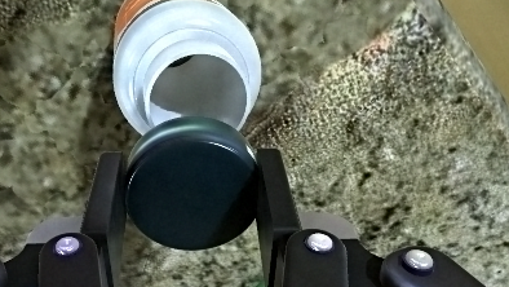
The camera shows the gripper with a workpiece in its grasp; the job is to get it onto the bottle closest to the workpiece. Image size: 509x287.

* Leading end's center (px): (191,174)
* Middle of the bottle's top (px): (198,103)
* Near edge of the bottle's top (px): (181,52)
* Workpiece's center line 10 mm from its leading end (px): (193,193)
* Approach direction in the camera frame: [-0.10, -0.48, 0.87]
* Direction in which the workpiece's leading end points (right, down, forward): [-0.01, -0.56, 0.83]
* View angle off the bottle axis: 20.9°
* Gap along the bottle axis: 5.1 mm
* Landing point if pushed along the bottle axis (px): (189,167)

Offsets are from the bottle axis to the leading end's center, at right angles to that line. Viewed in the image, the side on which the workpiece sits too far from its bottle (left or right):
Left

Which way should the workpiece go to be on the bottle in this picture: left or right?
right

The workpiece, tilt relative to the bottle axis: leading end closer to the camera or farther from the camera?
Closer

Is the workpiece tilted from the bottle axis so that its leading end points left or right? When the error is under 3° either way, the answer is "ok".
Right

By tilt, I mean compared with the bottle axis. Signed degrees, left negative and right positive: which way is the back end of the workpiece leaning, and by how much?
-6.7°

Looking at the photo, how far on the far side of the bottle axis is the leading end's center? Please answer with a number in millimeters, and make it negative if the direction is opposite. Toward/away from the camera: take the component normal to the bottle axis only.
19.1

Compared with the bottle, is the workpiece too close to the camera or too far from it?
Too far
